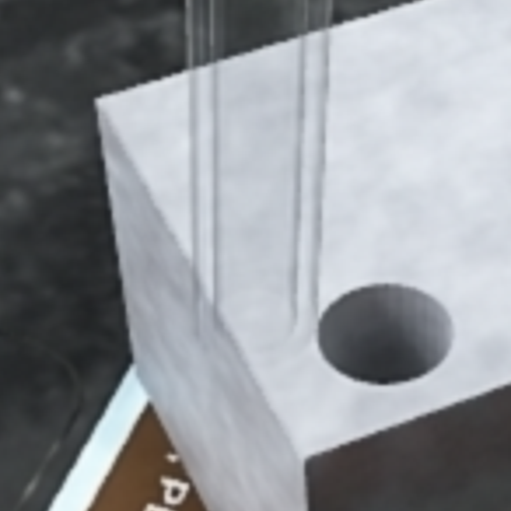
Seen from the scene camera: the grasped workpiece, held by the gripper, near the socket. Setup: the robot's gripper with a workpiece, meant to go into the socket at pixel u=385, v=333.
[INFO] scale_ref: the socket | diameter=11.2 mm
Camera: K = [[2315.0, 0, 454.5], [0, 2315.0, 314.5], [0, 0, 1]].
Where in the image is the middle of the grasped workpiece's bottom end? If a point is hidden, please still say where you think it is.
(254, 320)
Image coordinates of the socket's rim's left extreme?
(316, 337)
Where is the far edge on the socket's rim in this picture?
(381, 283)
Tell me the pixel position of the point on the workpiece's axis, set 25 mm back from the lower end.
(258, 93)
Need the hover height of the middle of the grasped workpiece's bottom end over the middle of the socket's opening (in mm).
4.3 mm
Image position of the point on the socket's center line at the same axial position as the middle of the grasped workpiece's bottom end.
(384, 297)
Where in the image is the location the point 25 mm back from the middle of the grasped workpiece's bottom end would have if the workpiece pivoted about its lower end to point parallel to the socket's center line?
(234, 83)
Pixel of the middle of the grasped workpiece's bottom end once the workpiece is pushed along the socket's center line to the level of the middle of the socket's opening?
(257, 356)
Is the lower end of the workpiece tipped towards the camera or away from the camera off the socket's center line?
away
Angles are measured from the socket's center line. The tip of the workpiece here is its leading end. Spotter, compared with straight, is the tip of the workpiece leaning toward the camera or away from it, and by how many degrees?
Away from the camera, 2.7°
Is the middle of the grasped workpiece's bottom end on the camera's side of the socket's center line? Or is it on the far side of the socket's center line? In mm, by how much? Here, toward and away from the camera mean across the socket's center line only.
camera's side, 1.7 mm
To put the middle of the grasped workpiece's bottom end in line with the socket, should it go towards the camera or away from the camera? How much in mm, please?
away, 1.7 mm
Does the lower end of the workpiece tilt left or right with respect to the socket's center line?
left
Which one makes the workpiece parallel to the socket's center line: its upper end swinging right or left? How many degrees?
left, 3.9°
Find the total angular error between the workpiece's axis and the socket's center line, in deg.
4.7°
